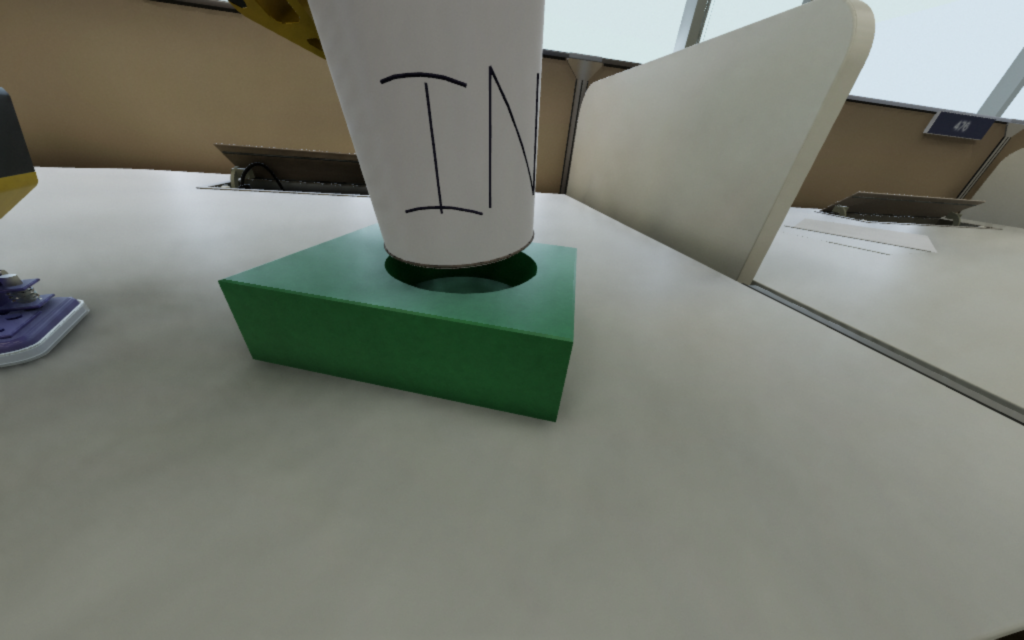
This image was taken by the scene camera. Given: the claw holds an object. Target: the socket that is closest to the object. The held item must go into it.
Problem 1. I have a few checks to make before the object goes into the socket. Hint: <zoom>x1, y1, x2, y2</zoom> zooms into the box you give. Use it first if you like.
<zoom>230, 0, 690, 460</zoom>
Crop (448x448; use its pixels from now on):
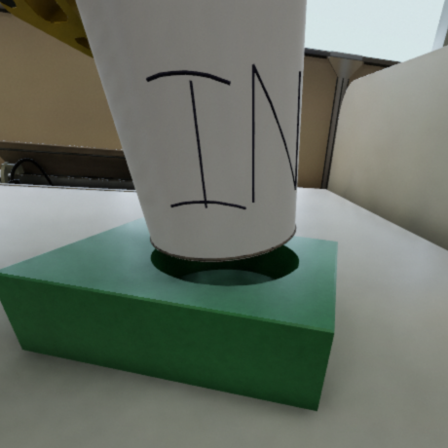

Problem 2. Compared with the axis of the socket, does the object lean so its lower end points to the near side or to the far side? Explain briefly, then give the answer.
If it were straight, the object would be seen about 74° from end-on
It's seen about 69° from end-on
Its upper end leans 74 - 69 = 5° to the near side, so its lower end points to the far side
Answer: Far side

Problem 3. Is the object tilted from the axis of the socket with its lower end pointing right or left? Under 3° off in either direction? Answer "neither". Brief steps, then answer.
Lower end at [225, 231]
50 mm back along its center line: [212, 126]
If it were straight, that would be at [224, 126]
The difference has a component of 11.9 px left
At about 2.17 px/mm, that's 11.9 / 2.17 = 5.5 mm
Its upper end leans asin(5.5 / 50) = 6° that way, so its lower end points right
Answer: Right

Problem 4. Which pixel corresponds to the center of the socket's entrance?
[227, 254]

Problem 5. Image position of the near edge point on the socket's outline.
[228, 286]

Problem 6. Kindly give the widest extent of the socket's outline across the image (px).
148

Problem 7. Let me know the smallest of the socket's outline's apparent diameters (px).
52

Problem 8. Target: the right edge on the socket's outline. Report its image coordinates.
[298, 256]

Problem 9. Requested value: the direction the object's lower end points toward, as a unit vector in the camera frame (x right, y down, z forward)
[0.02, 0.80, 0.60]

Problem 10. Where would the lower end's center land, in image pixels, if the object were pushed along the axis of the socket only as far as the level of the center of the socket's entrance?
[225, 254]
